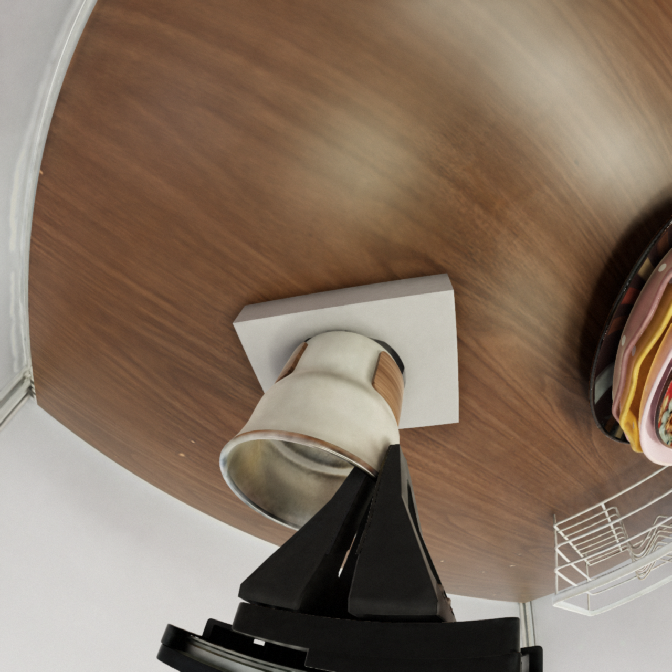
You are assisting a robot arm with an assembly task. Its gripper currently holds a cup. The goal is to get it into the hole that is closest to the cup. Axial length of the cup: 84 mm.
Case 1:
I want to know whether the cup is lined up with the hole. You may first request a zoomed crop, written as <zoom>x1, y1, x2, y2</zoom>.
<zoom>240, 310, 540, 610</zoom>
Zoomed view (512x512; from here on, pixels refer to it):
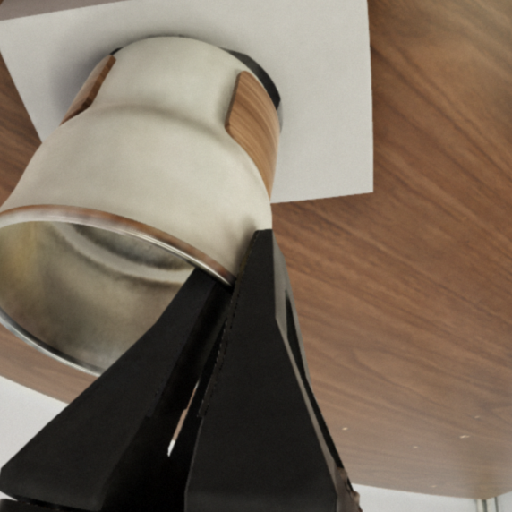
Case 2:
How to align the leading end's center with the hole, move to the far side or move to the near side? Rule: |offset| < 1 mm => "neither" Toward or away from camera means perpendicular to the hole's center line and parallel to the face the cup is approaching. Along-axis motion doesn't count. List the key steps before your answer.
Leading end at x=182, y=114, hole at x=182, y=118
Gap along the axis ≈ 3.8 mm
Pushed straight in, it lands at x=183, y=108
Its miss has a component of 10.4 px to the near side
Scale that way ≈ 2.14 px/mm
Offset = 10.4 / 2.14 = 4.9 mm
=> Far side
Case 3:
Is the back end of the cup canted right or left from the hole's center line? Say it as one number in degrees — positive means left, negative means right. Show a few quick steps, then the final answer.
Leading end at x=182, y=114
50 mm back along its center line: x=143, y=221
If it were straight, that would be at x=164, y=227
The difference has a component of 21.3 px left
At about 3.52 px/mm, that's 21.3 / 3.52 = 6.1 mm
Its back end leans asin(6.1 / 50) = 7° that way, so its leading end points right
=> 7
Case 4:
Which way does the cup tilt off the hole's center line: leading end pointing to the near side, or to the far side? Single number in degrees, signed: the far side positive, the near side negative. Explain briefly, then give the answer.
If it were straight, the cup would be seen about 41° from end-on
It's seen about 41° from end-on
Its back end leans 41 - 41 = 0°
=> 0
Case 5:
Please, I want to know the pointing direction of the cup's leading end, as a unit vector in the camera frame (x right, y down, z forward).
[0.24, -0.52, 0.82]
